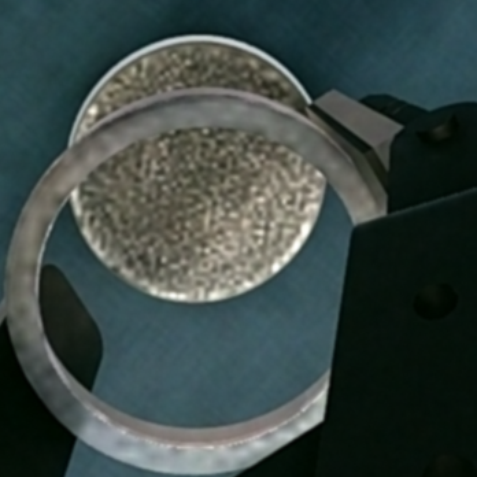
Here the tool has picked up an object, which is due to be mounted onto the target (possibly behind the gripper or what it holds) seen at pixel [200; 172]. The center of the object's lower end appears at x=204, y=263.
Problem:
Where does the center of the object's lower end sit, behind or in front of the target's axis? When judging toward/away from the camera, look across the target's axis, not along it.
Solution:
Behind
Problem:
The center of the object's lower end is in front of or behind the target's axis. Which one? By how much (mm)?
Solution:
Behind, 12 mm
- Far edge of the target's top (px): x=206, y=305
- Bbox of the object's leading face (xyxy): [22, 87, 378, 434]
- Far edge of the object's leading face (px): x=212, y=433
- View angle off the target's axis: 14°
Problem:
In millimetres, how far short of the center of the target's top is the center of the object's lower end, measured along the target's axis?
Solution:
Hard to tell when looking along the axis: about 15 to 26 mm. A look from the side would help.
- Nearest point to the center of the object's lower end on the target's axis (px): x=201, y=197
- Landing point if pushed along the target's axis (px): x=203, y=226
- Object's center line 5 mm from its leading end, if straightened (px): x=205, y=277
